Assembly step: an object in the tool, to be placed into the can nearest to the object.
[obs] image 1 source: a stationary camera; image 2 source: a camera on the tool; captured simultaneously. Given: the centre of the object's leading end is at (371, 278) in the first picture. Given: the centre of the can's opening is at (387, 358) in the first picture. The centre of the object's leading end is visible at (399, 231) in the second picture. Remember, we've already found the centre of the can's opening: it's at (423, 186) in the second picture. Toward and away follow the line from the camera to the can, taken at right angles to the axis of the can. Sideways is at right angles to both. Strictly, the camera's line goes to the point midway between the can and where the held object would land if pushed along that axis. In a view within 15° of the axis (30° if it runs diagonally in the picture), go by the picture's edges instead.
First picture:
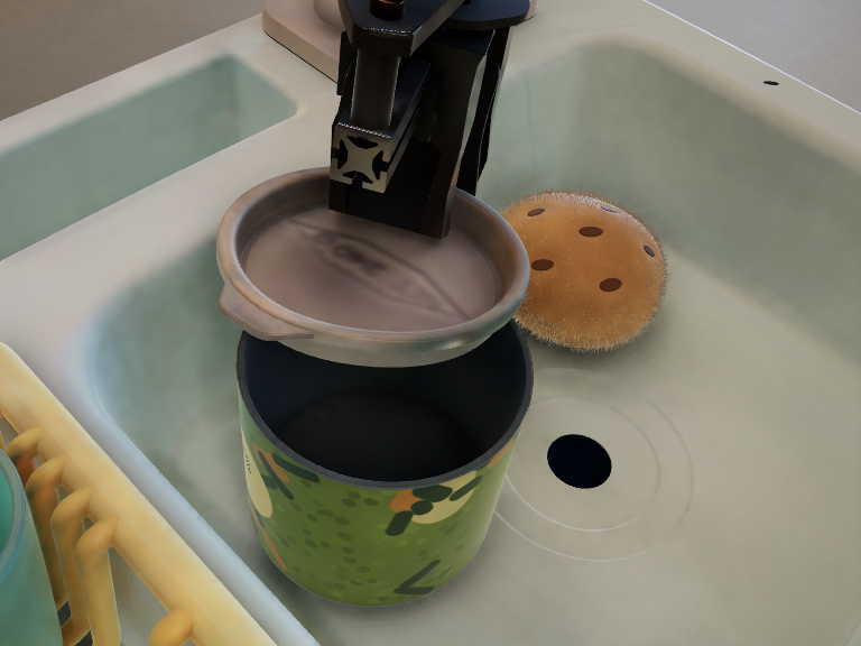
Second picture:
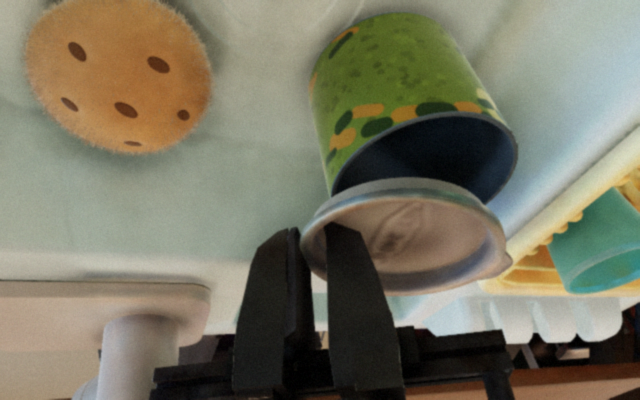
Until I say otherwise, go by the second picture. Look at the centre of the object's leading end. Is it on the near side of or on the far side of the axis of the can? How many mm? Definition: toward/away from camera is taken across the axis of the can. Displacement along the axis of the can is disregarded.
Far side, 5.6 mm
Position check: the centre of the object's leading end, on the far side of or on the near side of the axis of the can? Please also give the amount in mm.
Far side, 5.6 mm
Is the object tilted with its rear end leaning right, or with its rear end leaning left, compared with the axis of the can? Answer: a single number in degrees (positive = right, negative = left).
-11.2
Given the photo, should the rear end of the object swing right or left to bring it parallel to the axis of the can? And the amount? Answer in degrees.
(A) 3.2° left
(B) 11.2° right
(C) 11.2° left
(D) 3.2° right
B
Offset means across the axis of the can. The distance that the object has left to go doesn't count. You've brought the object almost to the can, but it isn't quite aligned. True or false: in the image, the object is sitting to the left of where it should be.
True
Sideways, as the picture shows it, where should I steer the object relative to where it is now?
Further right
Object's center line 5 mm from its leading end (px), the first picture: (374, 259)
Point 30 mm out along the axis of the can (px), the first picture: (399, 259)
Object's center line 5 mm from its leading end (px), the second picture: (400, 244)
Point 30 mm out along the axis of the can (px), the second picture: (454, 263)
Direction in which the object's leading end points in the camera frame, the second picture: [0.04, -0.81, 0.59]
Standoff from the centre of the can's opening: 10.4 mm
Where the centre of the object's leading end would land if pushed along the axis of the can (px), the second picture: (391, 207)
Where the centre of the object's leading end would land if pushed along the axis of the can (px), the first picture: (368, 310)
